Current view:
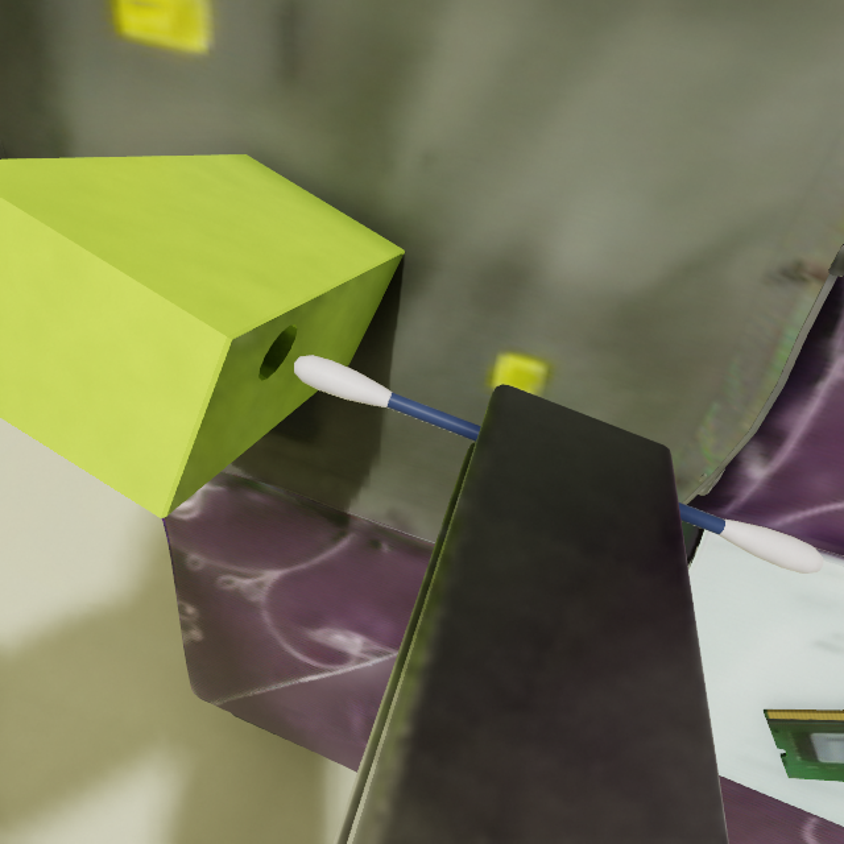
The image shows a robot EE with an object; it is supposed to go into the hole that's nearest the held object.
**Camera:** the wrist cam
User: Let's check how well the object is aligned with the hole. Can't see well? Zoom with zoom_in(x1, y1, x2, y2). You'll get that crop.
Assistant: zoom_in(150, 230, 470, 550)
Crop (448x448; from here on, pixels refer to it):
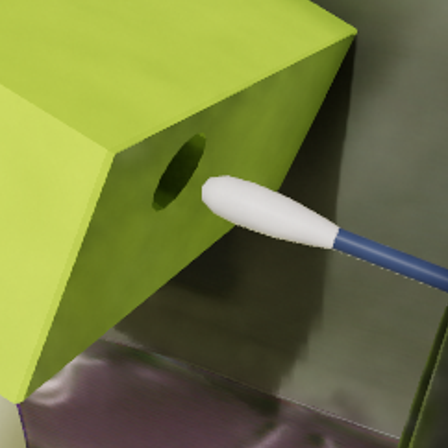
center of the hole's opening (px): (179, 172)
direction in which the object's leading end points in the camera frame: [-0.93, -0.36, 0.03]
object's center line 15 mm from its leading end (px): (336, 238)
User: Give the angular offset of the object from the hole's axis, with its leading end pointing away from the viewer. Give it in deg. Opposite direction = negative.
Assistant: 1
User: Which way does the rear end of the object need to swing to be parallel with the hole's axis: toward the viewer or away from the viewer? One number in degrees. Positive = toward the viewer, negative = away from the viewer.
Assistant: -1
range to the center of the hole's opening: 9.9 cm
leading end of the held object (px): (201, 187)
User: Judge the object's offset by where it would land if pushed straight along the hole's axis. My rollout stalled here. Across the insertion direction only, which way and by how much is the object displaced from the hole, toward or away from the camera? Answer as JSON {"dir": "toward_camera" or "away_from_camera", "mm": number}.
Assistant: {"dir": "toward_camera", "mm": 5}
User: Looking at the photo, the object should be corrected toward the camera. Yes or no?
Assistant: No
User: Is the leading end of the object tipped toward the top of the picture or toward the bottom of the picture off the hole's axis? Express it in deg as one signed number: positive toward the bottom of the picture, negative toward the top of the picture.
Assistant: 11
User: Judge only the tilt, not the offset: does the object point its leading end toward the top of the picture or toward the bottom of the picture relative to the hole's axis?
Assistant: down
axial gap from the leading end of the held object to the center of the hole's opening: 4 mm
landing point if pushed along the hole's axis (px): (166, 165)
